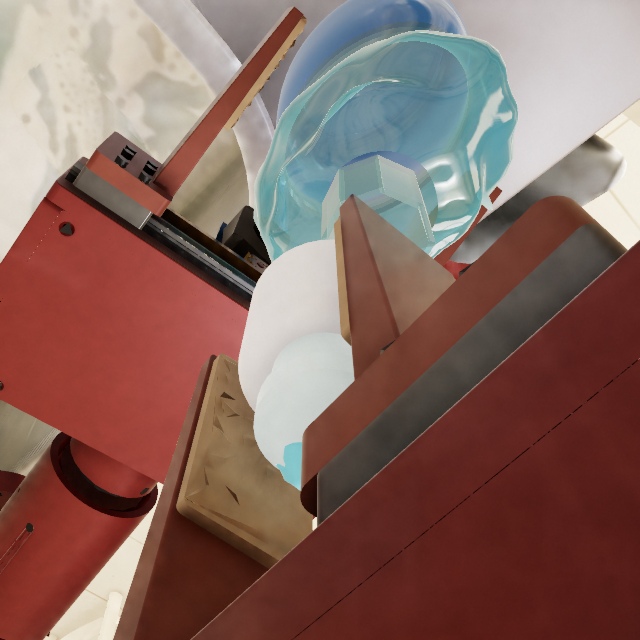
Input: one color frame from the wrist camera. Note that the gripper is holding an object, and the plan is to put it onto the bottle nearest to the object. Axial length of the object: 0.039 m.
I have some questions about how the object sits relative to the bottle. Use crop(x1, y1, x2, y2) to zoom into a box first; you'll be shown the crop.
crop(170, 70, 560, 460)
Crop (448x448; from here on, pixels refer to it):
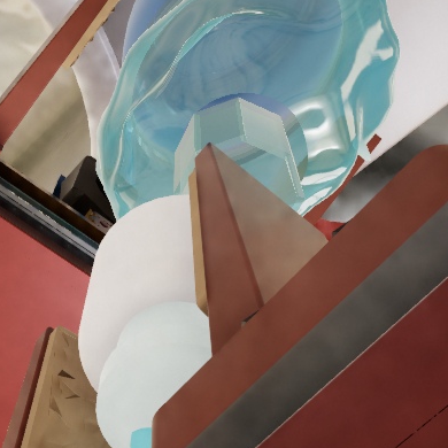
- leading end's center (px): (185,282)
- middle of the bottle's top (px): (239,196)
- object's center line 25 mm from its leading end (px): (185,367)

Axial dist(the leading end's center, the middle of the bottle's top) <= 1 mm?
no
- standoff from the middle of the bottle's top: 28.2 mm
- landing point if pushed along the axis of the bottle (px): (185,204)

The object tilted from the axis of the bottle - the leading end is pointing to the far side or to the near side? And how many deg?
far side, 6 degrees

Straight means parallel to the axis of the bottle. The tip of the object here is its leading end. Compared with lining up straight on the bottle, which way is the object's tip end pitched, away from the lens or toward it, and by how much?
Away from the lens, 6°

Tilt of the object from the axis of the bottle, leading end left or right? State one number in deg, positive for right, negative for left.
-1

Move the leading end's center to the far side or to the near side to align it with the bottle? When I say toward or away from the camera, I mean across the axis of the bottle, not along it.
near side

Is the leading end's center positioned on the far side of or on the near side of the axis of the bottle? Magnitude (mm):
far side, 1.0 mm
